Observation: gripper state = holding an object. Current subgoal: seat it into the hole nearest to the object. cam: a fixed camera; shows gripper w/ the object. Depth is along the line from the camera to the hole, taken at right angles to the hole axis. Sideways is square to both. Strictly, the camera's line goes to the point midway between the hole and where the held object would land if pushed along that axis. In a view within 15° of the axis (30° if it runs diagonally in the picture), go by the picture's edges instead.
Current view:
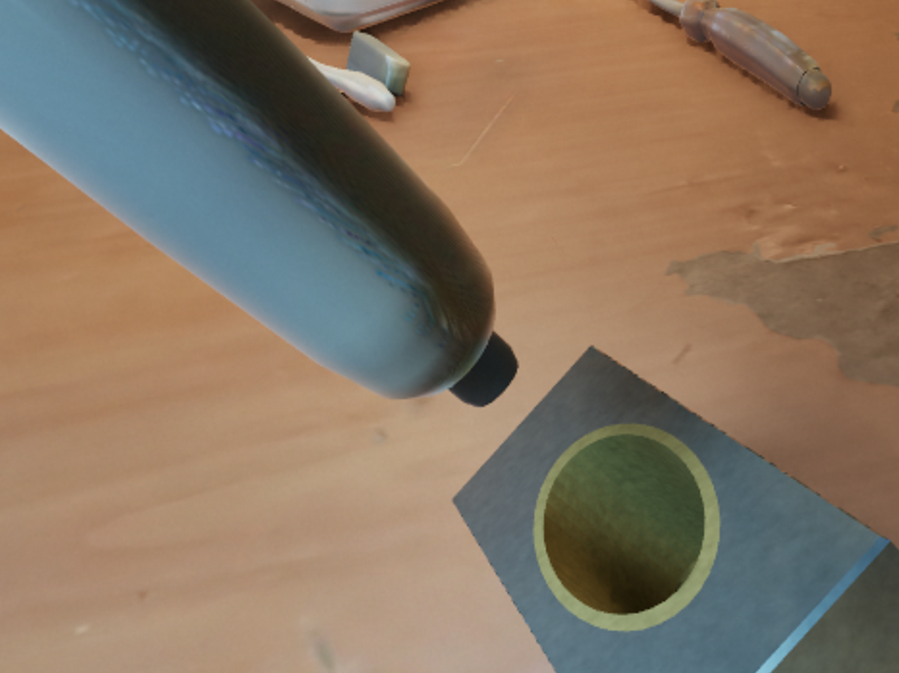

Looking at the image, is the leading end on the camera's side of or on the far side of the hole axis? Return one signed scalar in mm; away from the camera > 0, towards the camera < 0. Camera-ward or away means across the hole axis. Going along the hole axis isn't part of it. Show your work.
Leading end at x=496, y=383, hole at x=616, y=515
Gap along the axis ≈ 24.7 mm
Pushed straight in, it lands at x=646, y=516
Its miss has a component of 23.3 px towards the camera
Scale that way ≈ 4.43 px/mm
Offset = 23.3 / 4.43 = 5.3 mm
Final answer: -5.3
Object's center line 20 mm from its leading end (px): x=333, y=239
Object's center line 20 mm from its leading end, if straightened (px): x=334, y=239
